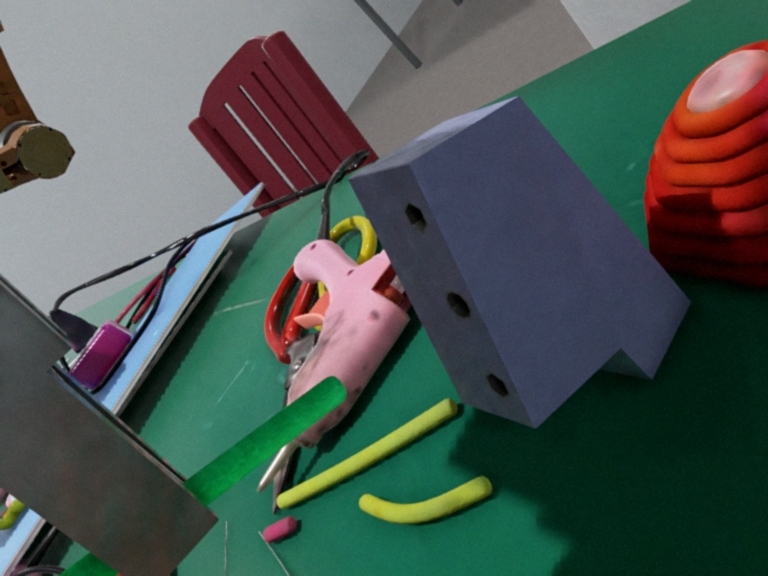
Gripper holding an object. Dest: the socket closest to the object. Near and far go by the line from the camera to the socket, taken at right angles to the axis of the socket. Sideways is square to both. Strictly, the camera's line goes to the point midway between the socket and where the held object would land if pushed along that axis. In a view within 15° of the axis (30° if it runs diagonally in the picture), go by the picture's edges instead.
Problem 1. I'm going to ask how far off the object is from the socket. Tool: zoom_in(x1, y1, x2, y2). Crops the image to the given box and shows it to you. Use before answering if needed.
zoom_in(150, 120, 520, 490)
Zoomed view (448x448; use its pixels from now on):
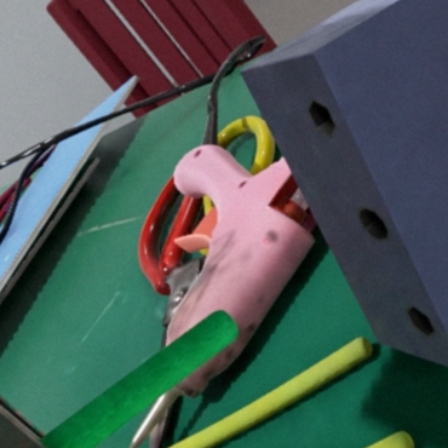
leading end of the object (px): [231, 320]
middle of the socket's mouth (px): [373, 224]
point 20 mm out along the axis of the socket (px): [297, 283]
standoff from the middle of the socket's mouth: 34.5 mm
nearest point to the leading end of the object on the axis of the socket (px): [236, 329]
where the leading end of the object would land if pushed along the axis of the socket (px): [369, 215]
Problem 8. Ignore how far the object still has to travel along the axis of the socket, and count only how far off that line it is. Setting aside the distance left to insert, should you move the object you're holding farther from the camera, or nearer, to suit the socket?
Farther
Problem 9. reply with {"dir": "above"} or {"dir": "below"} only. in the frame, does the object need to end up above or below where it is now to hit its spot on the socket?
{"dir": "below"}
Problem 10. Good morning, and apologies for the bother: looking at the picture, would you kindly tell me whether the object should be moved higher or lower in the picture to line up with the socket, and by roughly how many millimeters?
Lower, by 1.9 mm
